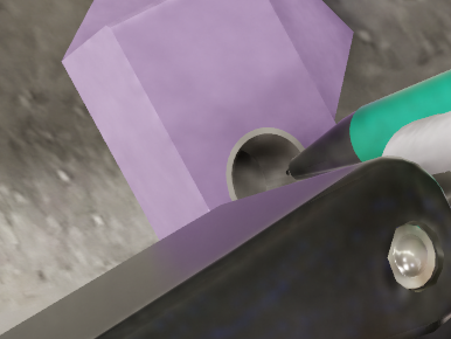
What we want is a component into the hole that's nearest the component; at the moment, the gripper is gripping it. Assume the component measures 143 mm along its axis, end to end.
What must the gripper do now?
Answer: Swing the component's back end 3.8° toward the bottom of the picture and 10.0° to the near side, pivoting on its leading end. Move the component 3 mm to the near side. Then slide it straight in.
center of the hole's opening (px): (269, 176)
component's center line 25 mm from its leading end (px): (379, 136)
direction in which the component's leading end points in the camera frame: [-0.62, 0.35, 0.70]
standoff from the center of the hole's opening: 2 mm
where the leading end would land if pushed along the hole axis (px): (284, 174)
